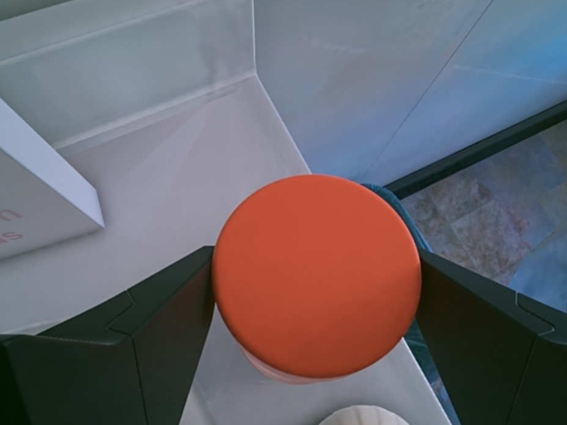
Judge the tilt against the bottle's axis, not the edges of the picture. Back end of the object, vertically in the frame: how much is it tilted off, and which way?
10°, up

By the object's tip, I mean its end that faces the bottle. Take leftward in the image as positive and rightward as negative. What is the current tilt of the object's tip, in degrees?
-4°

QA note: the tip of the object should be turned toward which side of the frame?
Left

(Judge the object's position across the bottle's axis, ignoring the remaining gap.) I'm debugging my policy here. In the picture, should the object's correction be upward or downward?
Downward

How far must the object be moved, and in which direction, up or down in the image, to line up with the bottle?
9.5 mm down

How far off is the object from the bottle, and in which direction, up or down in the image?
9.5 mm up
